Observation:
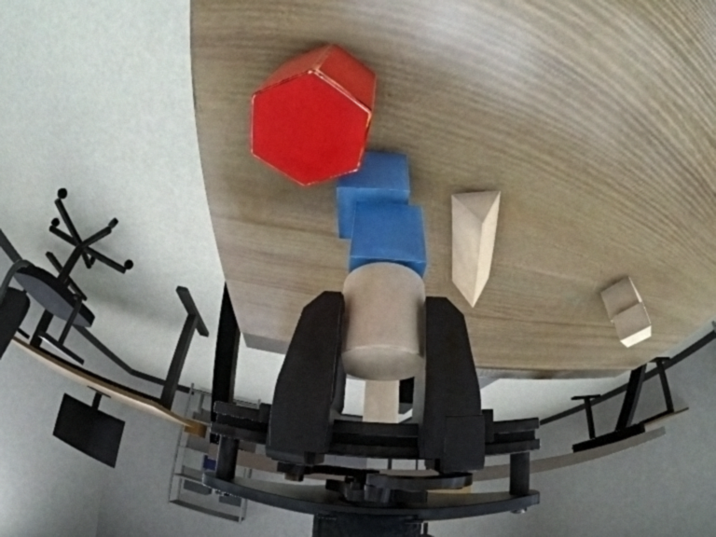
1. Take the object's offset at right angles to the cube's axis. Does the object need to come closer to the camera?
No.
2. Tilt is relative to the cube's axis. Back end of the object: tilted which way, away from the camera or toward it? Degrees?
Toward the camera, 2°
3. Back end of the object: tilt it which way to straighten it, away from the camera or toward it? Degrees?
Away from the camera, 2°
